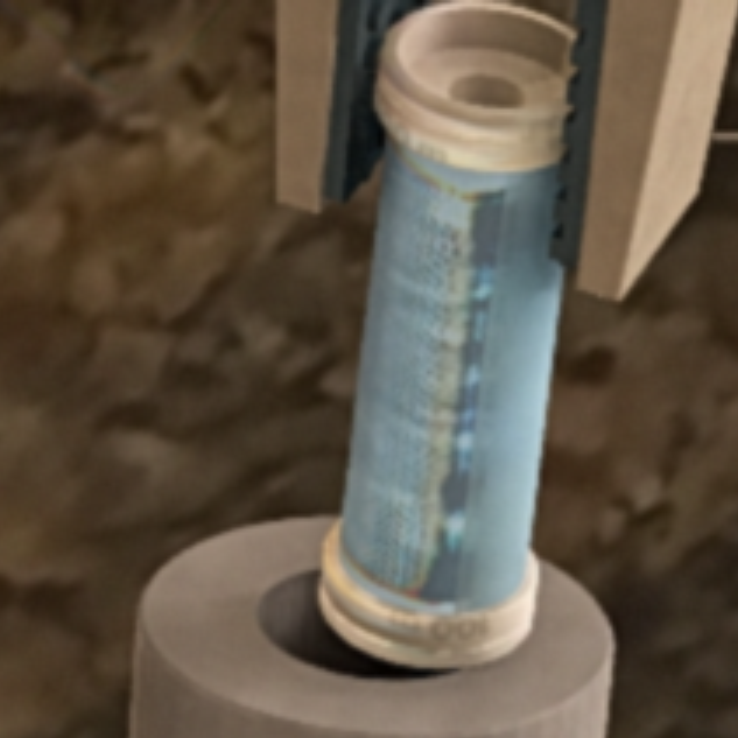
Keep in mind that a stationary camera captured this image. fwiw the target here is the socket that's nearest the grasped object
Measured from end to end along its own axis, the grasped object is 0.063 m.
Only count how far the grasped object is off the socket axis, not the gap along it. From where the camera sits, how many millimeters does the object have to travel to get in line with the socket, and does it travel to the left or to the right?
4 mm, to the left
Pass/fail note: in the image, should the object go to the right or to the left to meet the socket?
To the left
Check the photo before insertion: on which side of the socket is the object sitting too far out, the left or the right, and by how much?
The right, 4 mm
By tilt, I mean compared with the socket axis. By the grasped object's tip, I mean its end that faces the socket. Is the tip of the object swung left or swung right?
It's swung left.
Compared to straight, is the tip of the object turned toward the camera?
No
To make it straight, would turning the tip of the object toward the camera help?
Yes
